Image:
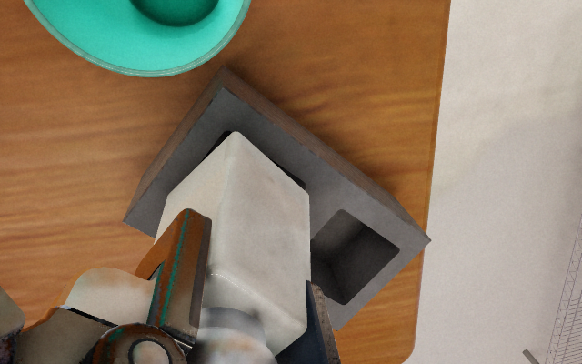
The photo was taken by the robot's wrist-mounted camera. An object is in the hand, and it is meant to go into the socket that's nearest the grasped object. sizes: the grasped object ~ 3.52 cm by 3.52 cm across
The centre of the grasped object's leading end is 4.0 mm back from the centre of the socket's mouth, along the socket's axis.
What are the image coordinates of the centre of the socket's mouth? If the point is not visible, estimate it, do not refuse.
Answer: (238, 196)

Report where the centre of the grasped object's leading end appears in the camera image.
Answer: (239, 195)

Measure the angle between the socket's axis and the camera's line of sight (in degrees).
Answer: 28.2

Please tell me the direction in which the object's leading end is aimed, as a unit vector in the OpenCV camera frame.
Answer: [-0.05, -0.50, 0.87]

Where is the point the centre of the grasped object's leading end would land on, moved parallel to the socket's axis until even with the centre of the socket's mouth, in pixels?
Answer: (238, 190)

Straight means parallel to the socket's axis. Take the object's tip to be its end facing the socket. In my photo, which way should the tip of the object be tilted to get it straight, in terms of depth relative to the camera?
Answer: Away from the camera

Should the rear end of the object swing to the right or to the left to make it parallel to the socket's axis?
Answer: right

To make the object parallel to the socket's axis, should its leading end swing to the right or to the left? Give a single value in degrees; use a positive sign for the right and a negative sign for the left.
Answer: -6.7

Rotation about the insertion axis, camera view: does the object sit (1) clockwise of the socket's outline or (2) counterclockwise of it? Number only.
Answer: 1

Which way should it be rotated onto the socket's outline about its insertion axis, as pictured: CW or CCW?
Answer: CCW

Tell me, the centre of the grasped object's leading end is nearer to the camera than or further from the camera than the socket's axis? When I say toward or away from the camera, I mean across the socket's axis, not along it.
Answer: nearer

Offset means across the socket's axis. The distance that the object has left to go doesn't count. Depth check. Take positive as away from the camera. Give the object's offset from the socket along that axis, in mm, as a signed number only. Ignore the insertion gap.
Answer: -2.3

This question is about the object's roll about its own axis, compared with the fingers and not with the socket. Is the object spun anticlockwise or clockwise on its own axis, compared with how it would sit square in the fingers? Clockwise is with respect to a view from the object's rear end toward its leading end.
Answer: clockwise

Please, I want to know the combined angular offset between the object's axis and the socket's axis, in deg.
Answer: 7.6
